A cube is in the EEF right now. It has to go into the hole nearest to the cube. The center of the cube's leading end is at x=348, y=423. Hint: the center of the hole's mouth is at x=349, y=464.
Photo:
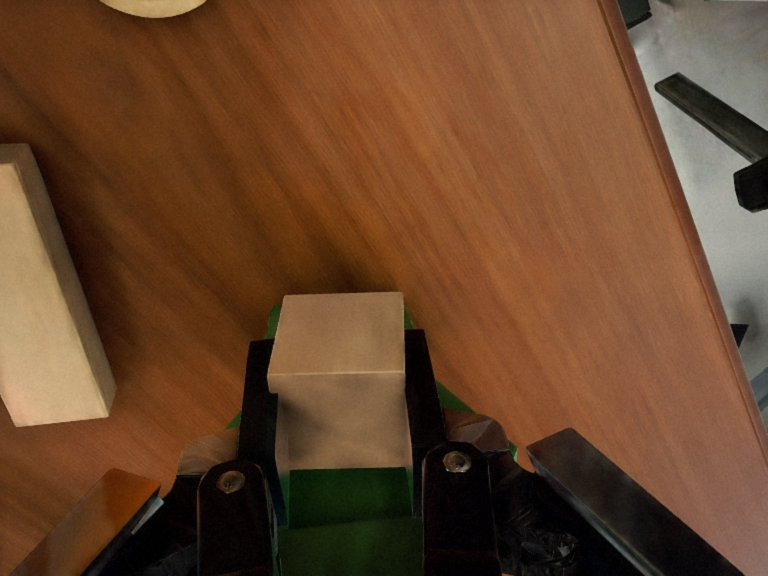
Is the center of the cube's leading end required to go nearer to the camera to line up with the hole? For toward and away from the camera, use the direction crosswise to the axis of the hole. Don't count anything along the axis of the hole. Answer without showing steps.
yes

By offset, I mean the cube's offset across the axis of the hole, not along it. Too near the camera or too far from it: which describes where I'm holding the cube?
Too far from it.

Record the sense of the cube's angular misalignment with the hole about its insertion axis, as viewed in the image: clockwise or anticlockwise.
clockwise

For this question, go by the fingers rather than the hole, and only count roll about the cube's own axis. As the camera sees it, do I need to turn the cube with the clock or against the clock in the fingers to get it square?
against

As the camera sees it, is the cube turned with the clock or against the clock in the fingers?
with

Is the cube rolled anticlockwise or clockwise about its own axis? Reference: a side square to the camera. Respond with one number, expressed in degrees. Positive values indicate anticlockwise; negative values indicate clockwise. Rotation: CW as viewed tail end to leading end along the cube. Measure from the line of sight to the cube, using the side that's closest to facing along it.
-6.7

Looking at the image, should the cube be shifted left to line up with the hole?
Yes

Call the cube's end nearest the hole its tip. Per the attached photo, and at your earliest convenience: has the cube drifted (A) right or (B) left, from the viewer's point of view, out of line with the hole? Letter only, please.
A

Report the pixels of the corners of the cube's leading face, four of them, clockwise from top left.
x=297, y=383, x=405, y=381, x=407, y=468, x=282, y=471

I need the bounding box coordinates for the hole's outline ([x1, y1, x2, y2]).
[281, 408, 425, 530]

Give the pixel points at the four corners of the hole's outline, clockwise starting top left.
x=283, y=421, x=406, y=408, x=425, y=514, x=281, y=530

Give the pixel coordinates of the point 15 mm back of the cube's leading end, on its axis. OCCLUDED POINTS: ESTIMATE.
x=343, y=376

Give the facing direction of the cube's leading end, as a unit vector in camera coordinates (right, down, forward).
[0.04, 0.83, 0.56]

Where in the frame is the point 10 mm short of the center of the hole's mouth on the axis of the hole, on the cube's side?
x=346, y=436

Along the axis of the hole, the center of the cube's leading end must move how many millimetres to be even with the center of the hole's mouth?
10.4 mm

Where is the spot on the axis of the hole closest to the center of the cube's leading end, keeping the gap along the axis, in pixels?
x=345, y=435

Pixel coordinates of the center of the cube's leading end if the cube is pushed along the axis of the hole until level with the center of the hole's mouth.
x=351, y=452

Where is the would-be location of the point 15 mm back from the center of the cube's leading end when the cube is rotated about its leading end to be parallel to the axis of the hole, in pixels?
x=343, y=376

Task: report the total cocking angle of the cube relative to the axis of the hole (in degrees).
1.2
